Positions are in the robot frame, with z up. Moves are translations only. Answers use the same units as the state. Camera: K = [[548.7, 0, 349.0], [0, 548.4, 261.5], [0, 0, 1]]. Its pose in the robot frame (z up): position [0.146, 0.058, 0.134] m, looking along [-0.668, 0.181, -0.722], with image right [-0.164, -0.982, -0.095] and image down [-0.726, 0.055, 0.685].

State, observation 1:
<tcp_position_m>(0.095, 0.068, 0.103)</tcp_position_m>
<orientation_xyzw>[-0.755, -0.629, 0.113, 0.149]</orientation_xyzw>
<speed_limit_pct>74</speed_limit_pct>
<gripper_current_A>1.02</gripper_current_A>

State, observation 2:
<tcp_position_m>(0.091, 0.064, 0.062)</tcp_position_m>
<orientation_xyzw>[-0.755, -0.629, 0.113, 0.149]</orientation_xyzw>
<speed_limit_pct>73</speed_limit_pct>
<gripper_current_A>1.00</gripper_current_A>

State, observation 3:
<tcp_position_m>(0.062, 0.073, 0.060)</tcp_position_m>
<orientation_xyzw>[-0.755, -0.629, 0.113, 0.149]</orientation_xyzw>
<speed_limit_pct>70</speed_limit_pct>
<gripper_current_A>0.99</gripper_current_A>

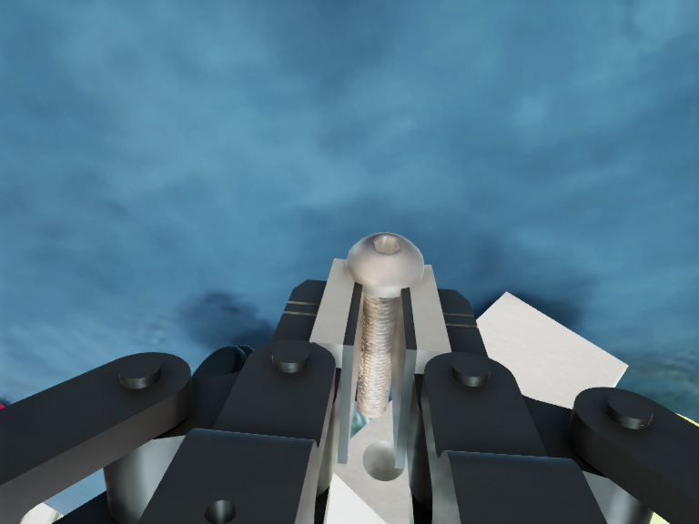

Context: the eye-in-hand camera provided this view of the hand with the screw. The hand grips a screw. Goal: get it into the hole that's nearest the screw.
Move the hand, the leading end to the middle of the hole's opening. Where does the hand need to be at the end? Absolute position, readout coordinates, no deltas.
(0.038, 0.073, 0.062)
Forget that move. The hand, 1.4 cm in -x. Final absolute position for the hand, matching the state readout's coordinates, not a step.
(0.048, 0.073, 0.060)
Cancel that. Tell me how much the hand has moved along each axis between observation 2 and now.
(-0.029, 0.009, -0.002)
